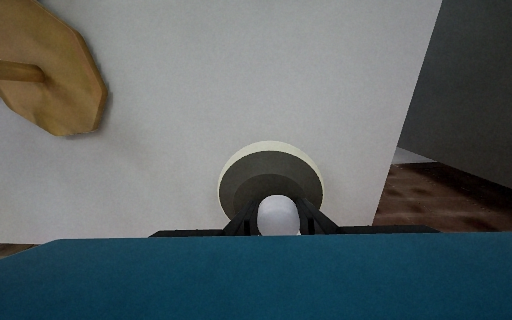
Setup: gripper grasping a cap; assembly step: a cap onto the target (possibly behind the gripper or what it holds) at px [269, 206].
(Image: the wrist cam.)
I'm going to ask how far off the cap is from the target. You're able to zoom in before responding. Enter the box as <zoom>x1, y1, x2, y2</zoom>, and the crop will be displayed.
<zoom>190, 110, 350, 270</zoom>
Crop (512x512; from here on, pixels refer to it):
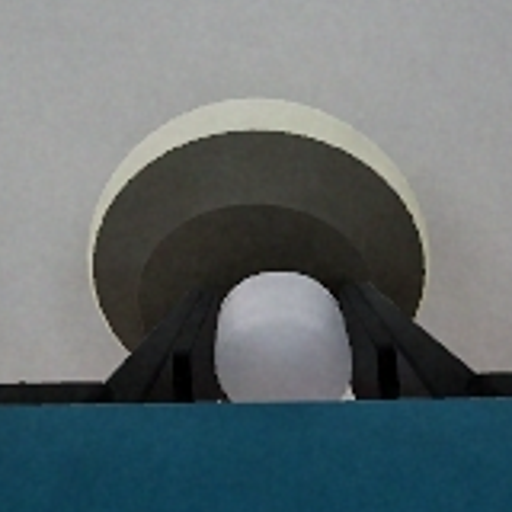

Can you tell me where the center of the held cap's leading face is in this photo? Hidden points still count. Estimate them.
(279, 324)

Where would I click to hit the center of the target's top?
(254, 309)

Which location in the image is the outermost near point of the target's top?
(247, 200)

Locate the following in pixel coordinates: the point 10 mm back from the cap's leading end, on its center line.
(281, 350)

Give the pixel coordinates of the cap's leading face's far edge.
(281, 374)

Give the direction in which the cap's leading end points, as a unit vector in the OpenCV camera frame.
[0.09, -0.30, 0.95]

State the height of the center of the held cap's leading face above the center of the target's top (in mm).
16

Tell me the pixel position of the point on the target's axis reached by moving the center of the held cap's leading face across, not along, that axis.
(255, 350)

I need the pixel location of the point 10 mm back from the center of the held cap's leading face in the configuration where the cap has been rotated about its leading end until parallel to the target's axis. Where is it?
(282, 353)

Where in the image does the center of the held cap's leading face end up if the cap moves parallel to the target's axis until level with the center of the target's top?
(275, 284)

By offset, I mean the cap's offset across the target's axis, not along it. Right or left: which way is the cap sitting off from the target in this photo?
right

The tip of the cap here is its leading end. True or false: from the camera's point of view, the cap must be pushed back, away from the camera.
True

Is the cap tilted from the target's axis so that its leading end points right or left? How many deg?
0 degrees

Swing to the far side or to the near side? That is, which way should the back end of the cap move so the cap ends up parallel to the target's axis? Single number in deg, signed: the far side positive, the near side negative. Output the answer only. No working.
5
